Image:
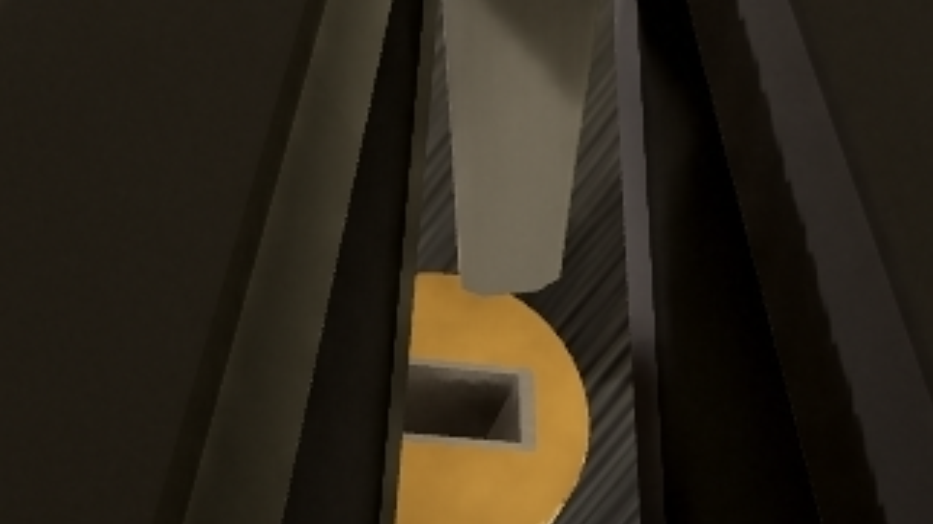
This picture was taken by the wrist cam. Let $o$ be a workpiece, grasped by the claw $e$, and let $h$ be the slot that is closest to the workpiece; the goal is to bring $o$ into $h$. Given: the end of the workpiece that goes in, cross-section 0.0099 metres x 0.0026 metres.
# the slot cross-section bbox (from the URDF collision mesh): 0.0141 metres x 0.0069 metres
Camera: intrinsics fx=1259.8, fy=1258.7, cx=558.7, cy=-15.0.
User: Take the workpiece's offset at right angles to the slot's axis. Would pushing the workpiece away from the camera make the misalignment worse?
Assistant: No

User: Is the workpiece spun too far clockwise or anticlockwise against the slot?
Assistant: anticlockwise

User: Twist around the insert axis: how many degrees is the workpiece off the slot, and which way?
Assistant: 7°, counterclockwise

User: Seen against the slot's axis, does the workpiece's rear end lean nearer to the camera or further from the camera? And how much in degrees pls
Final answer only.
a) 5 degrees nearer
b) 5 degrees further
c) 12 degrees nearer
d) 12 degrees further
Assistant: a

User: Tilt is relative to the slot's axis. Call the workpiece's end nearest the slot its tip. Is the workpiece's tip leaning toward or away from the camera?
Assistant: It's leaning away from the camera.

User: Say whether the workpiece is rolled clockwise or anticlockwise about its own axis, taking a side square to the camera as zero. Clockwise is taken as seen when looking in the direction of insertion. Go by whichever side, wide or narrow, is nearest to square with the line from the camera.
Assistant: Anticlockwise

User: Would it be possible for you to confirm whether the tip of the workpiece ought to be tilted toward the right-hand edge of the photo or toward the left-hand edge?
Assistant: It ought to be tilted toward the left-hand edge.

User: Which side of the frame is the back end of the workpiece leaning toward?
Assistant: Left

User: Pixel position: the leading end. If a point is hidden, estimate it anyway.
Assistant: (508,283)

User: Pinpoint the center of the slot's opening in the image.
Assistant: (446,401)

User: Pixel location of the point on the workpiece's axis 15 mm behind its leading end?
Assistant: (513,168)

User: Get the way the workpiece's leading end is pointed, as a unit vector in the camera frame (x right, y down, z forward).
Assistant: [-0.05, 0.72, 0.69]

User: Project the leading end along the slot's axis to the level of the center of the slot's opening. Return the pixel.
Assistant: (446,418)

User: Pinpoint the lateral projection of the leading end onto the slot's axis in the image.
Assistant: (508,265)
